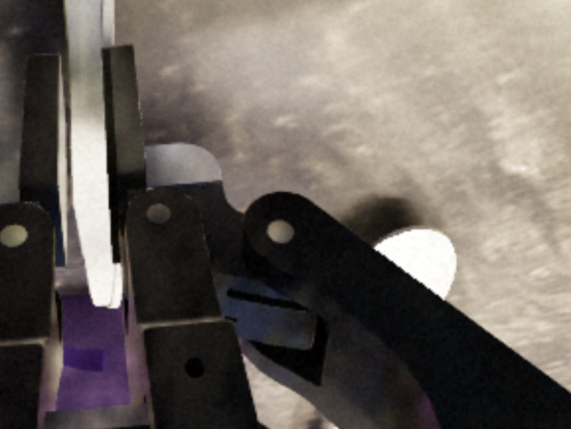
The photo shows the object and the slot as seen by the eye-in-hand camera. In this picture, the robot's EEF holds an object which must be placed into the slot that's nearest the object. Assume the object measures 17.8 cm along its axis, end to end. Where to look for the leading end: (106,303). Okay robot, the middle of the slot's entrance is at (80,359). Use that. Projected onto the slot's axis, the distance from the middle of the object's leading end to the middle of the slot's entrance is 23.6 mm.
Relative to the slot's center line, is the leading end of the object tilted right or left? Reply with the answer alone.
Right
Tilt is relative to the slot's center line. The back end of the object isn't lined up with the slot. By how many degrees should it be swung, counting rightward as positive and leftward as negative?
+8°
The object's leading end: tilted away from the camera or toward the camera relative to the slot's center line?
Away
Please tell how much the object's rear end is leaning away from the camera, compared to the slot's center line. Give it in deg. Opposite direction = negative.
-2
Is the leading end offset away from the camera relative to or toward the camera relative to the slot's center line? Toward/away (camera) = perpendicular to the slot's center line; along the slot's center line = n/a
Toward
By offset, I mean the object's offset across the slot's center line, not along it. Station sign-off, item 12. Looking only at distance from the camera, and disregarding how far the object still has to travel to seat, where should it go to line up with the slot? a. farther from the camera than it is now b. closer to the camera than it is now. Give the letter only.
a
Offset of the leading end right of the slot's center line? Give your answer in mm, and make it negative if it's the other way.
4
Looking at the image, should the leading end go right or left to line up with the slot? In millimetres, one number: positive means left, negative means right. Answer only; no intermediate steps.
4
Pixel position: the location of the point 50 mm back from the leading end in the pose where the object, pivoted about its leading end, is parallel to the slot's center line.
(132,146)
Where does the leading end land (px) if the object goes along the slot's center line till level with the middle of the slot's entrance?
(96,365)
